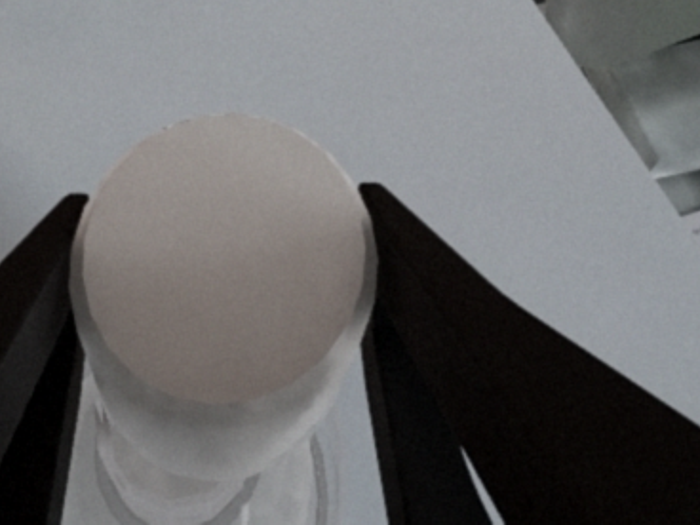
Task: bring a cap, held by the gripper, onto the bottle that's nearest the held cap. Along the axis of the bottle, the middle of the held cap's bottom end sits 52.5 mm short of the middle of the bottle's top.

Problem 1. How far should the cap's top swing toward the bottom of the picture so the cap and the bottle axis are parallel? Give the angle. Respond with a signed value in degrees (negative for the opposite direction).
0.0

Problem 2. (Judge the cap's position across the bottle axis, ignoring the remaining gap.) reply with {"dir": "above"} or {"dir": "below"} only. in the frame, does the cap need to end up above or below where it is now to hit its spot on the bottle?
{"dir": "above"}

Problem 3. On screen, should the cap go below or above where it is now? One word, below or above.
above

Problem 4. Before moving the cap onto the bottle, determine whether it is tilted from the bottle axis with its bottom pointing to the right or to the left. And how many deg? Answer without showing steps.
1.1° right
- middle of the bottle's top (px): [178, 409]
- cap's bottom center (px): [221, 327]
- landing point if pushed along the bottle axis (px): [213, 414]
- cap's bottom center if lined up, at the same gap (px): [173, 320]
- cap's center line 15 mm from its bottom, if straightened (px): [224, 289]
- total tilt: 1.1°
